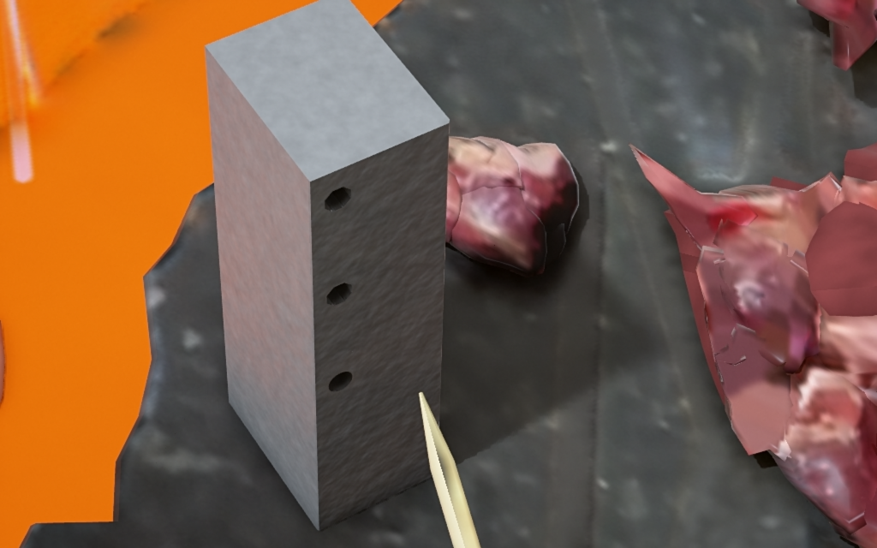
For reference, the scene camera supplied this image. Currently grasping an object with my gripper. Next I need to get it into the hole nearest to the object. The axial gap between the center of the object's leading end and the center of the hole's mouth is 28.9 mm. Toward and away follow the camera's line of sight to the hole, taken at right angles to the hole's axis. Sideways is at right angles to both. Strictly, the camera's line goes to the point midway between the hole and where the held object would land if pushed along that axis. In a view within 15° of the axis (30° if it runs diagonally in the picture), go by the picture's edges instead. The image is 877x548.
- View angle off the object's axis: 66°
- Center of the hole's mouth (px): x=339, y=294
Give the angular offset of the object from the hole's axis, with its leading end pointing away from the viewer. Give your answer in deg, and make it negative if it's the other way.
-7
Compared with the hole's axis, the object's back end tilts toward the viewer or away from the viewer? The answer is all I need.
Away
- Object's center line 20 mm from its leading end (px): x=447, y=483
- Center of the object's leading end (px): x=420, y=393
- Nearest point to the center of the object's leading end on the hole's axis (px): x=412, y=390
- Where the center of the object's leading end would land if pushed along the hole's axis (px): x=348, y=296
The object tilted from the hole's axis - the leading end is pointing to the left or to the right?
Right
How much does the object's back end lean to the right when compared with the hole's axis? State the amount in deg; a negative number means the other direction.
-19
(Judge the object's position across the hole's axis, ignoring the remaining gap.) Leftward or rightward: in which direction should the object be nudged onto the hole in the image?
Leftward
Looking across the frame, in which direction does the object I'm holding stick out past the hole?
To the right.
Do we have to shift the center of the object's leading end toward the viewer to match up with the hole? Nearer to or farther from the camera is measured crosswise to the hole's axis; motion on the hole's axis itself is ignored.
Yes
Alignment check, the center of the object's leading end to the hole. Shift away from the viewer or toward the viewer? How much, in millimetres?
2.6 mm toward
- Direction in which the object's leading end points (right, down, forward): [-0.27, -0.86, 0.44]
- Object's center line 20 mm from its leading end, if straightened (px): x=473, y=463
